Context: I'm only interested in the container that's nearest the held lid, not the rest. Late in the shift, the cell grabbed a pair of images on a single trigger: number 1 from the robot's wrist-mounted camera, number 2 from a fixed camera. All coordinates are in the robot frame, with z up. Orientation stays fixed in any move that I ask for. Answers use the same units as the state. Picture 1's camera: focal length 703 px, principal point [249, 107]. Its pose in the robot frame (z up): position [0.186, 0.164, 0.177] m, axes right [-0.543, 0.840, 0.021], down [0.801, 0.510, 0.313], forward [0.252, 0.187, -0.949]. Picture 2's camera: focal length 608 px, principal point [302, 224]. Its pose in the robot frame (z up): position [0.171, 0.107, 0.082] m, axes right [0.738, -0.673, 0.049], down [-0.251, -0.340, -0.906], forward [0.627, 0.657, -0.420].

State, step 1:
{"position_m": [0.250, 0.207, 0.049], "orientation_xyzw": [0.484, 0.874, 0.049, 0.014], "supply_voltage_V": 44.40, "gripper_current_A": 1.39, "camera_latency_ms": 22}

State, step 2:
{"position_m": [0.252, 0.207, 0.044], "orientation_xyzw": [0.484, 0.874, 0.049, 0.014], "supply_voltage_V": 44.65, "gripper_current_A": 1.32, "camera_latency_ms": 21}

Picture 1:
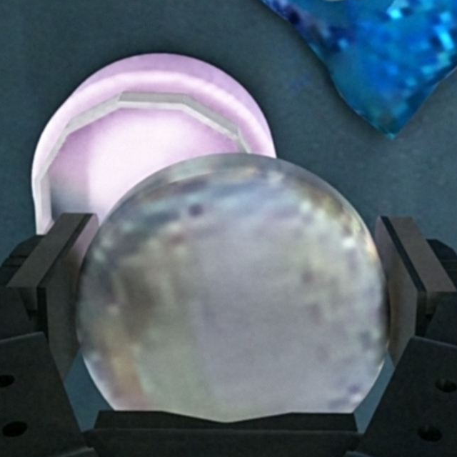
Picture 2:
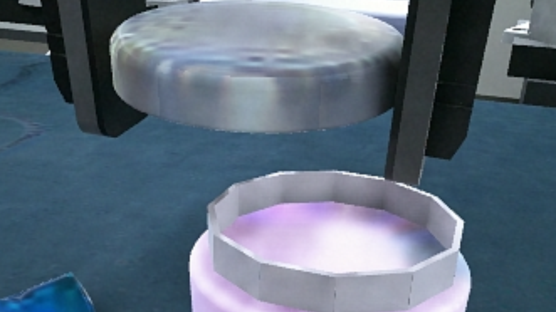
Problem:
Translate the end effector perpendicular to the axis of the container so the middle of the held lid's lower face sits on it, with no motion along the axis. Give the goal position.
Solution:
[0.257, 0.187, 0.044]
